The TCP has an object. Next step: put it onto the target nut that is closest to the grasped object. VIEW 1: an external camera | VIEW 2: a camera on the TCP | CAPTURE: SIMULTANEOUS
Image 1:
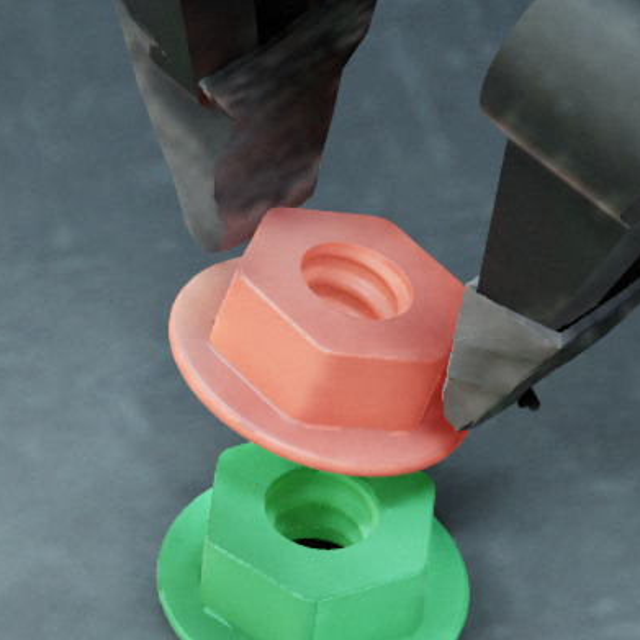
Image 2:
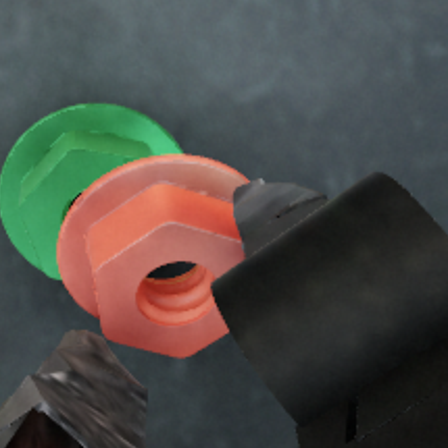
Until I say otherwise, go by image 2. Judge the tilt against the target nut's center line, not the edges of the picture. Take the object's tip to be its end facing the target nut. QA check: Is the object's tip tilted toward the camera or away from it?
The tip is tilted 14° toward the camera.
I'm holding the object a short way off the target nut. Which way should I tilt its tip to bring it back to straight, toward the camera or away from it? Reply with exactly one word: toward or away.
away
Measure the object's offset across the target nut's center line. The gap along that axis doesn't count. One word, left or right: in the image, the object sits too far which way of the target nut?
right
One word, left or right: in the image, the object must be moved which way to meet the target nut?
left
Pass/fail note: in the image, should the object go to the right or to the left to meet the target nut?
To the left
